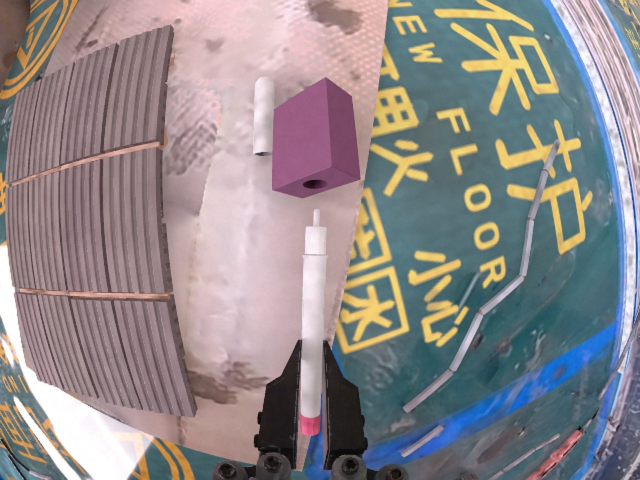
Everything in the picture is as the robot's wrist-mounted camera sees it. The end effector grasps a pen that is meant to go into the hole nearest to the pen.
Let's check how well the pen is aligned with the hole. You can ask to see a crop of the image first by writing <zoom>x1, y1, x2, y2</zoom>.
<zoom>200, 130, 360, 290</zoom>
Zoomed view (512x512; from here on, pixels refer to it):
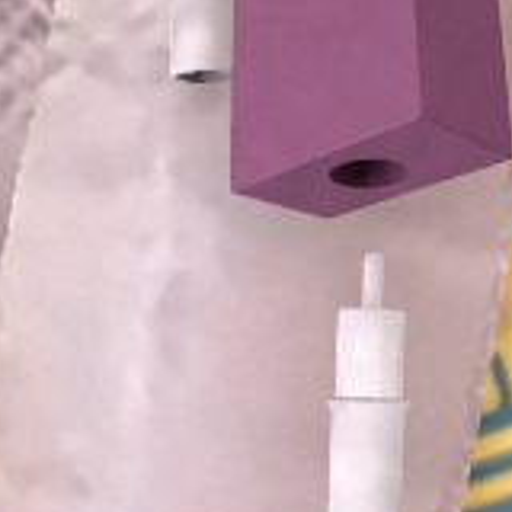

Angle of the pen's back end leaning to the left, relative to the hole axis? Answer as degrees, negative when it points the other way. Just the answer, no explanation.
4

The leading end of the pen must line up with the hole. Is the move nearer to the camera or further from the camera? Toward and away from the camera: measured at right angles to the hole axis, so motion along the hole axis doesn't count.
further

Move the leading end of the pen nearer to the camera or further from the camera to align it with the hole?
further

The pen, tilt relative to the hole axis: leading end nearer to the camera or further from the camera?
nearer

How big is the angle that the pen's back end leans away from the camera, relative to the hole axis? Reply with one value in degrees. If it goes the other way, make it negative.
8
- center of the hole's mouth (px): (369, 174)
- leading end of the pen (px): (373, 252)
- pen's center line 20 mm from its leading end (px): (369, 393)
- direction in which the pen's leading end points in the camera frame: [0.03, -1.00, 0.02]
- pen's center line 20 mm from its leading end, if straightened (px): (379, 391)
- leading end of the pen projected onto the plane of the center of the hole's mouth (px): (370, 159)
